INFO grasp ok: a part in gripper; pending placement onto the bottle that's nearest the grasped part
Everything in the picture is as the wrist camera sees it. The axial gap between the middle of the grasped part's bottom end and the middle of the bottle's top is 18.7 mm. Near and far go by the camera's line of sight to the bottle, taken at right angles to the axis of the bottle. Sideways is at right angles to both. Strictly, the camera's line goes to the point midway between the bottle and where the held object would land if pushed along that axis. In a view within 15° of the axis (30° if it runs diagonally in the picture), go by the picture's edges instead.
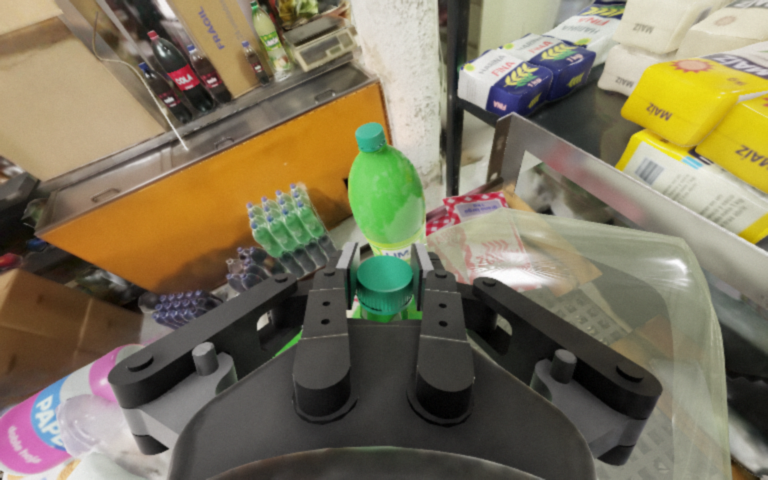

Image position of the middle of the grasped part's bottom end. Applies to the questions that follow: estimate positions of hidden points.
(384, 293)
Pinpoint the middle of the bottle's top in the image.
(378, 306)
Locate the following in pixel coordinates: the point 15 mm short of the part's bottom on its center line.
(384, 273)
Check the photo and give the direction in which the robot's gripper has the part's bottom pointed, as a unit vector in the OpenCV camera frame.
[0.00, 0.83, 0.56]
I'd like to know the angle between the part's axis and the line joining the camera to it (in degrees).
44.7°
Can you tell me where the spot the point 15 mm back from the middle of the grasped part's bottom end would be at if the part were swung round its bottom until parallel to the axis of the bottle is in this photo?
(378, 281)
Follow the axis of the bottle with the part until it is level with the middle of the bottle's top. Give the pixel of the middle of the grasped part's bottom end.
(390, 306)
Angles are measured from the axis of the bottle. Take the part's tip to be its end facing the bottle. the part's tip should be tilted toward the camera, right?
no
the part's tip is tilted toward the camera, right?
yes
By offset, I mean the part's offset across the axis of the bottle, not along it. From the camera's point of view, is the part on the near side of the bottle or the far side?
The near side.
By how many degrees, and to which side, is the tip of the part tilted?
18.3° to the left
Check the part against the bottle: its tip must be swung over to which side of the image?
Right
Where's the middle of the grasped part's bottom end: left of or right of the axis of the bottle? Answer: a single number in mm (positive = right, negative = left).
7
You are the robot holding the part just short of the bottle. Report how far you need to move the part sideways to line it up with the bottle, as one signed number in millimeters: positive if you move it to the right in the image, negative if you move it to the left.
-7 mm
